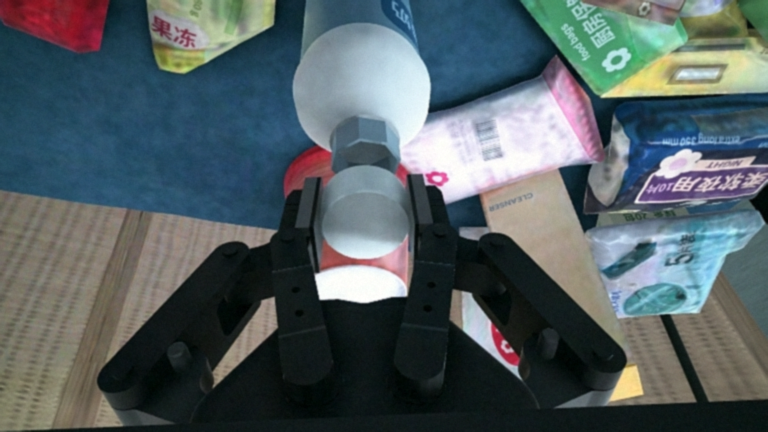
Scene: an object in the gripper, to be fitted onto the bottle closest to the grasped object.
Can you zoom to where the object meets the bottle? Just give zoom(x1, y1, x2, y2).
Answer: zoom(260, 80, 450, 270)
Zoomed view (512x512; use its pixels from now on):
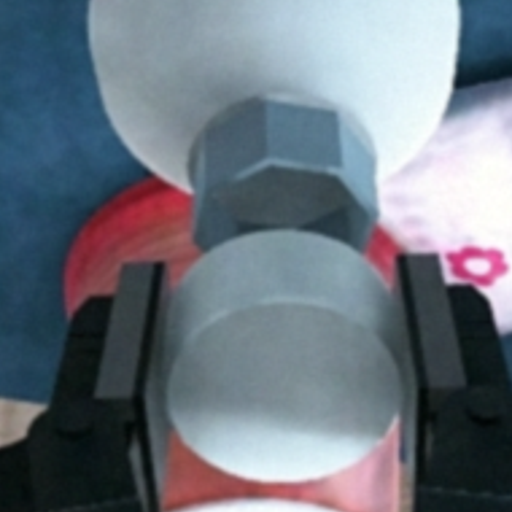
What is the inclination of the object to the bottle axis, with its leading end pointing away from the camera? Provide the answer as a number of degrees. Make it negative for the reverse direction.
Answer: 12
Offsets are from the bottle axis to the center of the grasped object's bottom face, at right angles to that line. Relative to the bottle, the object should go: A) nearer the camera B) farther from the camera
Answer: A
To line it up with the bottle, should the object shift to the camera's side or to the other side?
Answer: the camera's side
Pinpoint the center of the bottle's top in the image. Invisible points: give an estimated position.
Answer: (285, 228)
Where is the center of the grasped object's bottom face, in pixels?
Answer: (282, 327)
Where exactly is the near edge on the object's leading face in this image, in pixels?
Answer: (277, 229)
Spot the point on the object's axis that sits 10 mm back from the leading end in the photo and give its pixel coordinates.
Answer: (283, 367)
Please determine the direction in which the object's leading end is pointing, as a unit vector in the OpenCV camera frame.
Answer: [-0.05, -0.62, 0.78]
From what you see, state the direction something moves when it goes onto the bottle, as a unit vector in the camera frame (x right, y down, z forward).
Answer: [-0.06, -0.77, 0.63]
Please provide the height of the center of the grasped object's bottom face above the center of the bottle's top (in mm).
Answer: 16.0
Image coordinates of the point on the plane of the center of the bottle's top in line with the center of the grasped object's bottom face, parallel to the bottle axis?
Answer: (278, 254)
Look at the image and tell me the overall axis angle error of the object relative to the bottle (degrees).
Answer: 12
